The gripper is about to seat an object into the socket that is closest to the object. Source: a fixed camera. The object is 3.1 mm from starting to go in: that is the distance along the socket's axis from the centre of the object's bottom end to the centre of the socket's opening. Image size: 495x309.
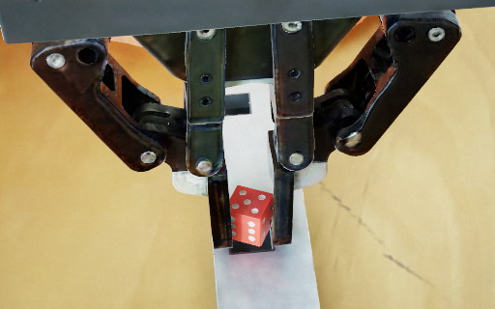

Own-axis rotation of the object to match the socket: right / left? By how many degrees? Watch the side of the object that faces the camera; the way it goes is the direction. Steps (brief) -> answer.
Across its lower end, its midline runs from x=231, y=224 to x=267, y=234
Matched to the socket, that would run from x=229, y=230 to x=268, y=228
So it's rolled about 25° left
Final answer: 25 degrees right
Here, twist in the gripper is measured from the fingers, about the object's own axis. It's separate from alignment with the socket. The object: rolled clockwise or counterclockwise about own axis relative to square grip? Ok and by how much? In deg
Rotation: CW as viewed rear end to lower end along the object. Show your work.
Across its lower end, its midline runs from x=231, y=224 to x=267, y=234
Square in the fingers, that would run from x=229, y=230 to x=268, y=227
So it's rolled about 26° clockwise
Final answer: 26 degrees clockwise
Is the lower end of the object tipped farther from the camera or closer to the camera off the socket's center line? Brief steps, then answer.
Lower end at x=249, y=229
10 mm back along its center line: x=248, y=209
If it were straight, that would be at x=248, y=213
The difference has a component of 3.4 px farther from the camera
At about 2.26 px/mm, that's 3.4 / 2.26 = 1.5 mm
Its rear end leans asin(1.5 / 10) = 9° that way, so its lower end points closer to the camera
Final answer: closer
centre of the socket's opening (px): x=250, y=234
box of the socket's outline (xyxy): [227, 215, 273, 253]
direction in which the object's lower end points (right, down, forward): [0.01, 0.74, 0.67]
